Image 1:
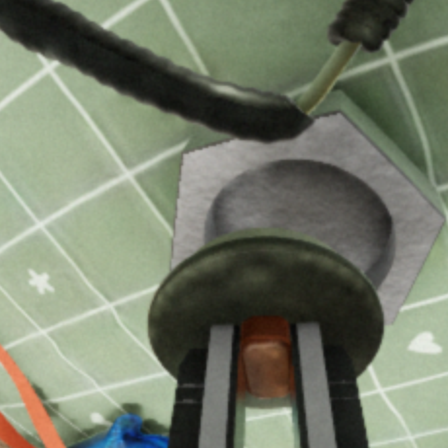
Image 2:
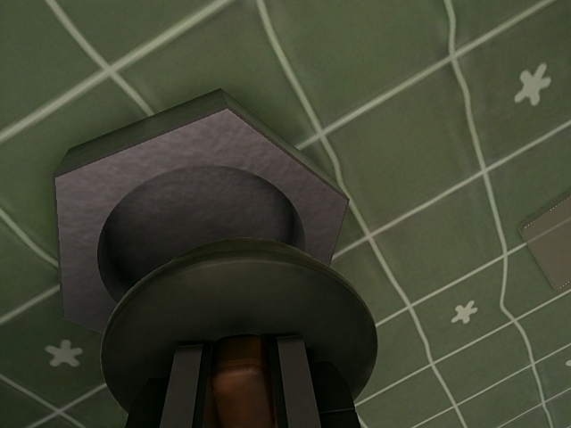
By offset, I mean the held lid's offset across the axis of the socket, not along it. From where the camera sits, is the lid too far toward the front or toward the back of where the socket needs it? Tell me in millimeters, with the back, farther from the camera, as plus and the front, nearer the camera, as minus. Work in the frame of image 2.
+0.9 mm
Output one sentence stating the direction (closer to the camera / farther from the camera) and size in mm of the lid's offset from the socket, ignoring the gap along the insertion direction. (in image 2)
The lid is 0.9 mm farther from the camera.
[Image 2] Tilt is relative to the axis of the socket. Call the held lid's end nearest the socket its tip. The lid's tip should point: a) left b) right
a
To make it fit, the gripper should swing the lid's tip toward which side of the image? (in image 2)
Left
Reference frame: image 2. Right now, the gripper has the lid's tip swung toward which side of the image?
Right
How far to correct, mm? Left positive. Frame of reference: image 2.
7.0 mm
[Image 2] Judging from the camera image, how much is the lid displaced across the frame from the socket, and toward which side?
7.0 mm toward the right
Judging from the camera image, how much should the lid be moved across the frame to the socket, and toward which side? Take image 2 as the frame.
7.0 mm toward the left
